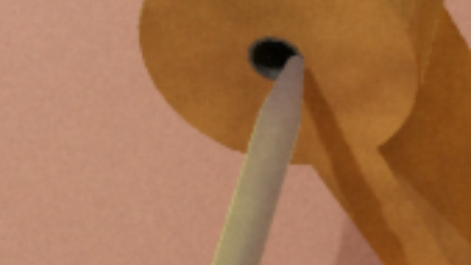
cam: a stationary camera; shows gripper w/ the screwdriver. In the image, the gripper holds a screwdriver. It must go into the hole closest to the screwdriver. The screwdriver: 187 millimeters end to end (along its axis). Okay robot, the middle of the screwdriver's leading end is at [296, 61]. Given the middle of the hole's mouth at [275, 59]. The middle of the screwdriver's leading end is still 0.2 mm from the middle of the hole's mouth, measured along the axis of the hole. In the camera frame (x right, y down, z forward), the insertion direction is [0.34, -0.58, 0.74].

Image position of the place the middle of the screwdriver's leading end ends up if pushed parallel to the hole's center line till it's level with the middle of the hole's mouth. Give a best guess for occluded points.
[297, 60]
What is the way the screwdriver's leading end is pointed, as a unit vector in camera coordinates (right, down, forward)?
[0.32, -0.62, 0.71]
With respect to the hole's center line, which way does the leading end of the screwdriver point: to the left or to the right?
Left
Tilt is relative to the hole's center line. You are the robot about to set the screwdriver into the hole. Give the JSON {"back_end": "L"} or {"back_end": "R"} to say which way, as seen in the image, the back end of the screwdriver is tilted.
{"back_end": "R"}
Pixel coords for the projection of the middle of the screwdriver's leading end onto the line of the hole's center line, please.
[275, 60]
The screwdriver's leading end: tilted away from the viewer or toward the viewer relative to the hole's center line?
Toward
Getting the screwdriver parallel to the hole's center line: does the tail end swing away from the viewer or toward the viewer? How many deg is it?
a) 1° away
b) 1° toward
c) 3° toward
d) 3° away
c
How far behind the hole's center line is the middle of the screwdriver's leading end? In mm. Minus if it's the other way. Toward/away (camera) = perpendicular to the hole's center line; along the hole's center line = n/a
-0.9
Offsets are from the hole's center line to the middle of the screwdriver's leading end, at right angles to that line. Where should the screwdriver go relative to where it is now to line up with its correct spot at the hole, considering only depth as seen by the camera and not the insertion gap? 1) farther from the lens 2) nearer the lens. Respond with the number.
1
